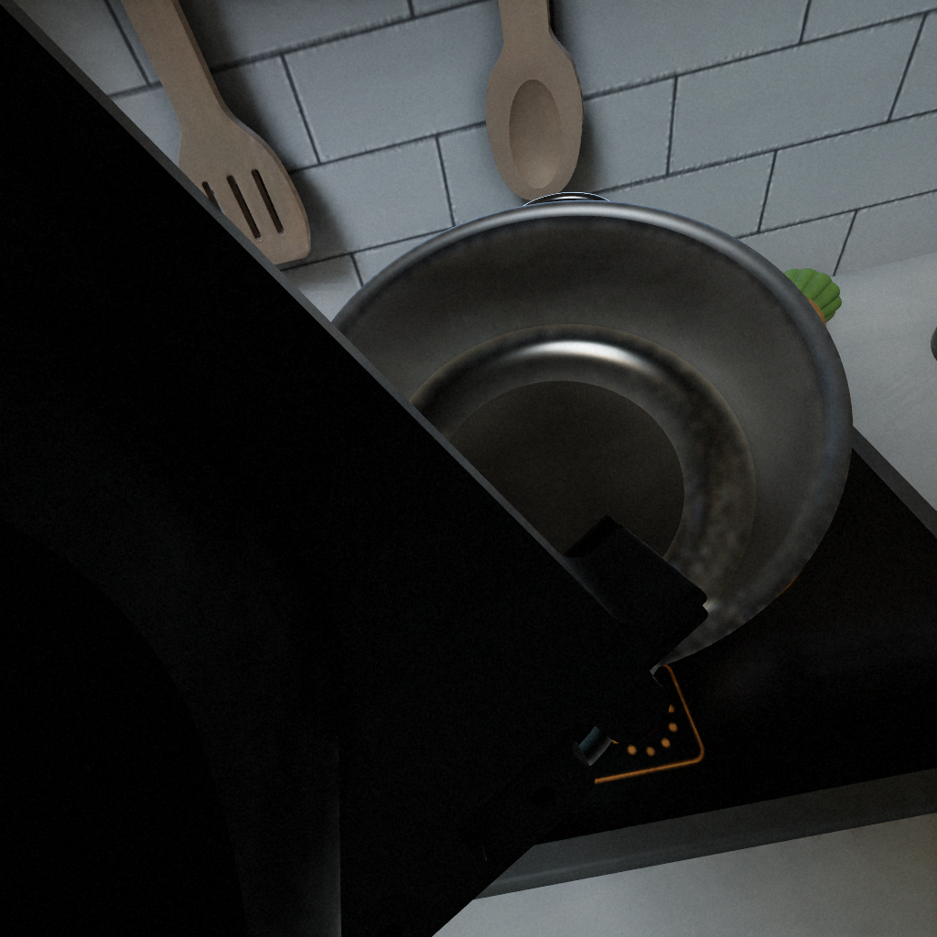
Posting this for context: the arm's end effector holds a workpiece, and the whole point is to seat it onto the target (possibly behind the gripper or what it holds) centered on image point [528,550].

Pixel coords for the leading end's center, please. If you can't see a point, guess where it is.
(552,484)

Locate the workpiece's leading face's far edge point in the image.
(531,363)

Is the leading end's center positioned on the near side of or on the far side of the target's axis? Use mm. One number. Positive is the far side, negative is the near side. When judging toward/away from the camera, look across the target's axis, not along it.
-5.1

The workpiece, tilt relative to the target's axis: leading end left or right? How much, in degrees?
right, 2°

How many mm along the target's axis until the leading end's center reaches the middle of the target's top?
42.8 mm

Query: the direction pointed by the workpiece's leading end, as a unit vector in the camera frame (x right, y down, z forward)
[0.21, 0.43, 0.88]

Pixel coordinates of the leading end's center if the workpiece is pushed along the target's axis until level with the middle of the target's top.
(560,558)

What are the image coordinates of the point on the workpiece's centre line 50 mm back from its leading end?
(538,395)

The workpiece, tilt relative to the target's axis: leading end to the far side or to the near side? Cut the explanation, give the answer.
far side

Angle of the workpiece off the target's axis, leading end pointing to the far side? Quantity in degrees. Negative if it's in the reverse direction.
16

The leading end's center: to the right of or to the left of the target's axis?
right

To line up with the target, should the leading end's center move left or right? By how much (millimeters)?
left, 11.2 mm
